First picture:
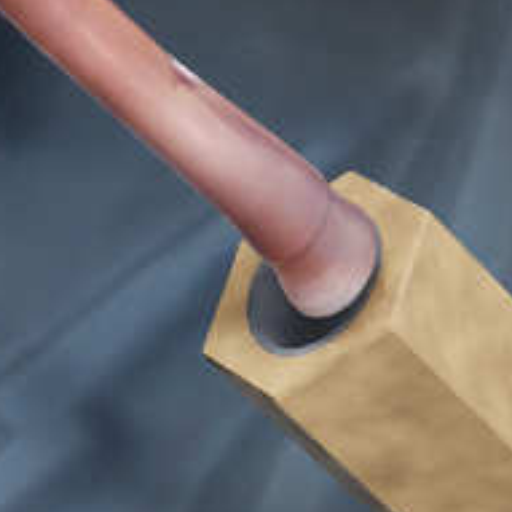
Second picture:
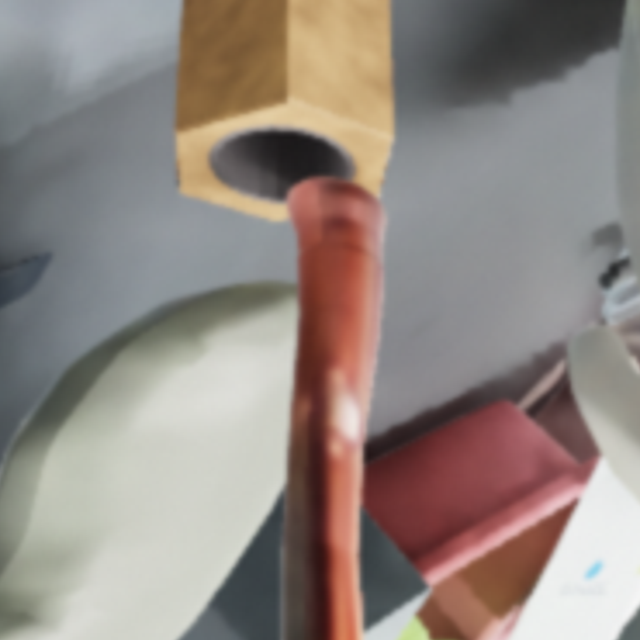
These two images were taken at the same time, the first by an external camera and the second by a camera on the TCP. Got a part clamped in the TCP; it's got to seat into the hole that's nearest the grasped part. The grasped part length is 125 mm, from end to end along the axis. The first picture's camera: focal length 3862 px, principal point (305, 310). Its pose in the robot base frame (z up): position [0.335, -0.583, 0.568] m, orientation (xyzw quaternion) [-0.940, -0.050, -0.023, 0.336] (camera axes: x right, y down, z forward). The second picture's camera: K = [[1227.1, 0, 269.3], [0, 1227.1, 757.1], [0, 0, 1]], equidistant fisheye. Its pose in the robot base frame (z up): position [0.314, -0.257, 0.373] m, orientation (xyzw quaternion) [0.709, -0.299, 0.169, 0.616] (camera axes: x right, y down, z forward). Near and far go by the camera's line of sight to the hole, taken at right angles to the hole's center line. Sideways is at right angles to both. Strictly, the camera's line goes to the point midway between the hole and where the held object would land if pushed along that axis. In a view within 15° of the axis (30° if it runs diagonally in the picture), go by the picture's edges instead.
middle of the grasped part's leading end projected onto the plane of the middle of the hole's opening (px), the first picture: (357, 288)
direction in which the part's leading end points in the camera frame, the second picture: [0.02, -1.00, 0.06]
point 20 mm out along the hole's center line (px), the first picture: (177, 150)
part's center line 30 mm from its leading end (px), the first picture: (130, 67)
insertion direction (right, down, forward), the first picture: [0.57, 0.55, 0.60]

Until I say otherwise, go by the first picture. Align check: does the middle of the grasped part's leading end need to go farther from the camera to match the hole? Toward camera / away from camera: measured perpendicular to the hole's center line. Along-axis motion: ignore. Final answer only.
yes

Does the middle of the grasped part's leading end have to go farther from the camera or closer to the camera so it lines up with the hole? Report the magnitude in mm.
farther, 5 mm
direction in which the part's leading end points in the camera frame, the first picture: [0.58, 0.55, 0.60]
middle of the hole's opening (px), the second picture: (281, 167)
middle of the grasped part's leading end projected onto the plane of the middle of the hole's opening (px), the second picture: (335, 176)
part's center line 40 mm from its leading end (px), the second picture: (332, 571)
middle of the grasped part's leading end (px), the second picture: (335, 197)
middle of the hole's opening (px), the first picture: (312, 282)
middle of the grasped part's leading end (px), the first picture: (340, 271)
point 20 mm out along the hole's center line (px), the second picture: (278, 341)
